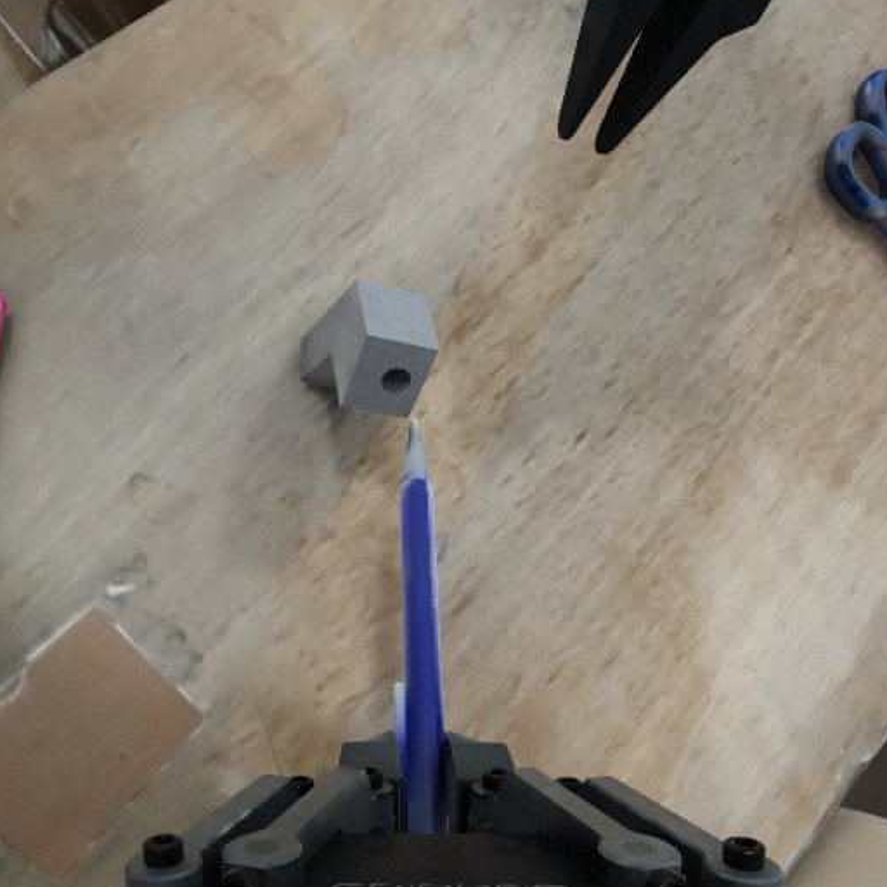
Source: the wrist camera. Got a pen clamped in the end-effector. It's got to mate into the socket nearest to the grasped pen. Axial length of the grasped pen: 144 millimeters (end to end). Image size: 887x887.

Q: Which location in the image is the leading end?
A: [414, 420]

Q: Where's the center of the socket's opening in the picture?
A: [396, 380]

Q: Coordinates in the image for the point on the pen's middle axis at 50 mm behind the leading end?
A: [419, 568]

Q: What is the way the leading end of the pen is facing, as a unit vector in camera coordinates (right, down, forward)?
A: [-0.01, -0.91, 0.42]

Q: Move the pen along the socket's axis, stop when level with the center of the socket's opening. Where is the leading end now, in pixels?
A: [401, 366]

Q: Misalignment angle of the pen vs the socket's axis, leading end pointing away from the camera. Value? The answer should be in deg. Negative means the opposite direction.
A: -9.8

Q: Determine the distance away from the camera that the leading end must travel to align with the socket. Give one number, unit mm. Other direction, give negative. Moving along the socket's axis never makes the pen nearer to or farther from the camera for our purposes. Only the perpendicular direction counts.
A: 4.8

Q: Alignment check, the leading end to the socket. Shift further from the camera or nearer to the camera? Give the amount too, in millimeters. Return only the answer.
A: further, 4.8 mm

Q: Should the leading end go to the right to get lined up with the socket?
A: no

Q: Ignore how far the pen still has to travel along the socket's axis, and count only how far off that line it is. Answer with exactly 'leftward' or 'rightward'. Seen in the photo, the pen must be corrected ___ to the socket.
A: leftward

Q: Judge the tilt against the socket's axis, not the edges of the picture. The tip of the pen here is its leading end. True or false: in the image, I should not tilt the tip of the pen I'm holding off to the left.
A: False

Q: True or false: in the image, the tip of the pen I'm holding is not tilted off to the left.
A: True
